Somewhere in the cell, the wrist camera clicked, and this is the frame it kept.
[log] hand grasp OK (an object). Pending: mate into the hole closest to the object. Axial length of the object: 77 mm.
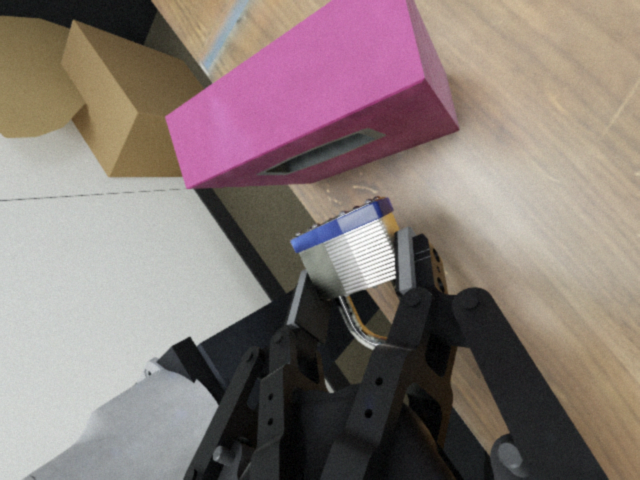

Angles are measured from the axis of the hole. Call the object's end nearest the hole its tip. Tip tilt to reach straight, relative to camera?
2° toward the camera.

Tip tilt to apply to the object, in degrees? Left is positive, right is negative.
-9°

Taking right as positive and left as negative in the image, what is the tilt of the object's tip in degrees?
-9°
